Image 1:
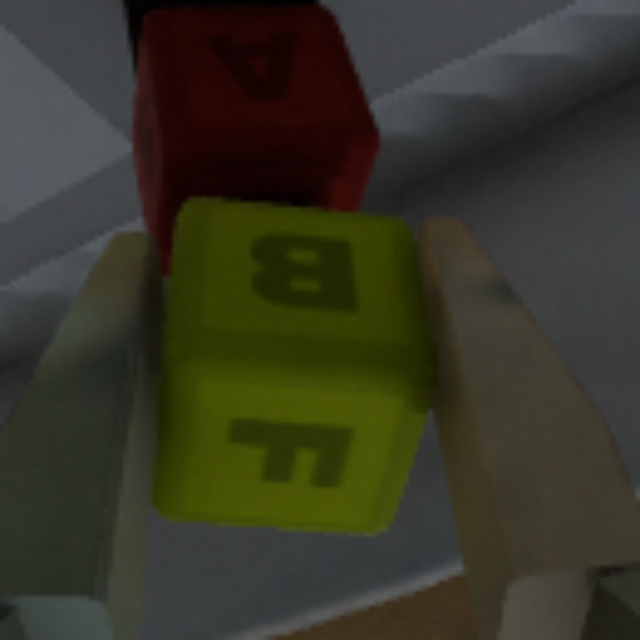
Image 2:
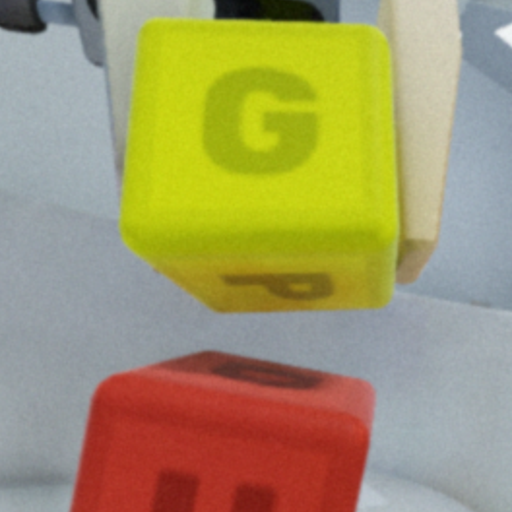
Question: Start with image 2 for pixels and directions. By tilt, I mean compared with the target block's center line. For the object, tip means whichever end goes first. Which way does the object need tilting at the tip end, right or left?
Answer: Left

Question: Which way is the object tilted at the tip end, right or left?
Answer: Right

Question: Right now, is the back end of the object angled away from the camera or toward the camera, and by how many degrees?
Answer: Away from the camera, 19 degrees

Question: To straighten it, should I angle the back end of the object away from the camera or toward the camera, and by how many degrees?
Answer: Toward the camera, 19 degrees
